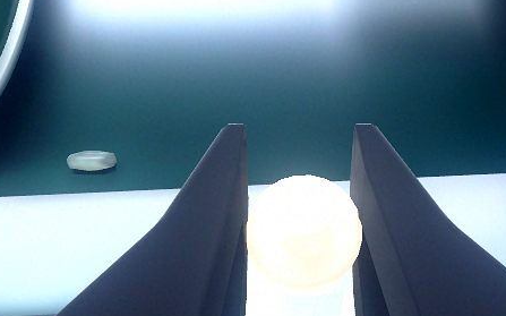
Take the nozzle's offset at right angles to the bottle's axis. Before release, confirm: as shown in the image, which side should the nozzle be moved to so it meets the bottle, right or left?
Right

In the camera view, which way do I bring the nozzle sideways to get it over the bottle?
To the right

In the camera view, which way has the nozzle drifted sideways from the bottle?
To the left

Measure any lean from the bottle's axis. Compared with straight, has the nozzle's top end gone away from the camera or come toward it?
Toward

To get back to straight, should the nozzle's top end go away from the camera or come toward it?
Away

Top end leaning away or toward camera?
toward
